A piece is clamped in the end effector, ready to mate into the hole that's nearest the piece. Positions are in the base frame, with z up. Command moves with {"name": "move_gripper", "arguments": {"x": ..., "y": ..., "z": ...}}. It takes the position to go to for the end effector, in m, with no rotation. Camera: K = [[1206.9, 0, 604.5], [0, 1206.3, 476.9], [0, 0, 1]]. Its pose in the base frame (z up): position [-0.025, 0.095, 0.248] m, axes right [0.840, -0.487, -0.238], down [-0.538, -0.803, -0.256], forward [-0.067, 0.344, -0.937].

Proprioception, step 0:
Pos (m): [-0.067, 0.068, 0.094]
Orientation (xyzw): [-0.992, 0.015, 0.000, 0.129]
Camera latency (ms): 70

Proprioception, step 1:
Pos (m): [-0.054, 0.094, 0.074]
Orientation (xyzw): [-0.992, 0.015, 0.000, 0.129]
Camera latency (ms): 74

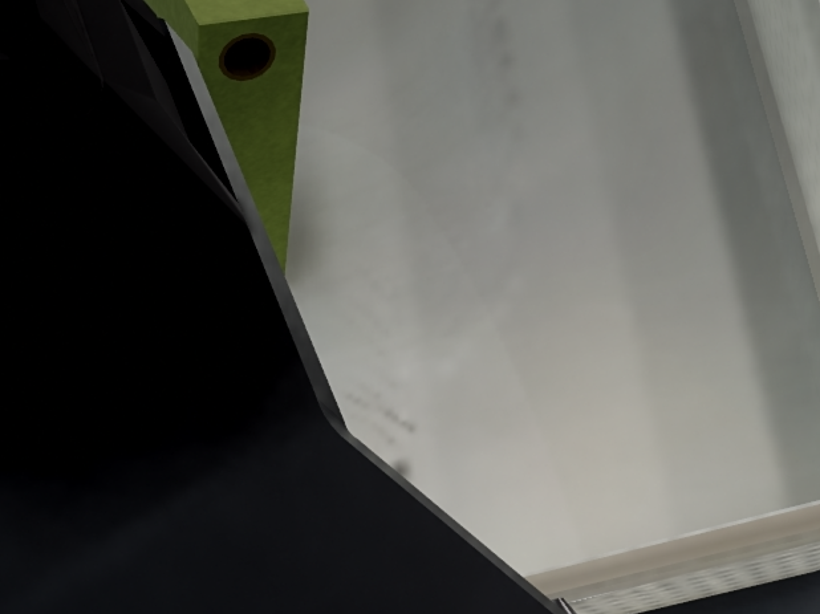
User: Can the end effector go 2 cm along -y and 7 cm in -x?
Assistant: {"name": "move_gripper", "arguments": {"x": -0.124, "y": 0.074, "z": 0.074}}
